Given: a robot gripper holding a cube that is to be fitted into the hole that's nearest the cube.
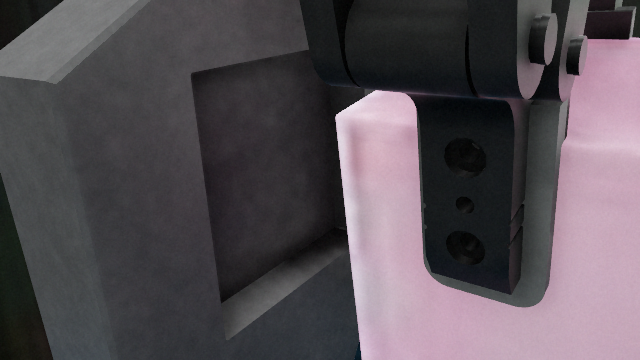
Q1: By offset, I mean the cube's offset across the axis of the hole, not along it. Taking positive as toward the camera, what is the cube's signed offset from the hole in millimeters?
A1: -11.6 mm

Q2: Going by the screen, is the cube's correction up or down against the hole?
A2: The correction is down on the screen.

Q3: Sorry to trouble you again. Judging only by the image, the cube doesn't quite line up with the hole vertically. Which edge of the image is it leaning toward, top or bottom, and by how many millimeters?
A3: Top, 2.3 mm

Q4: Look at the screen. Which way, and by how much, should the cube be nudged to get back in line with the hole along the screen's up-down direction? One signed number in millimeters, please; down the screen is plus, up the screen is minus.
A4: +2.3 mm

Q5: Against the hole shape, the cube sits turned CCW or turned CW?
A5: CCW

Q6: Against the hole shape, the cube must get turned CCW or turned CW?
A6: CW
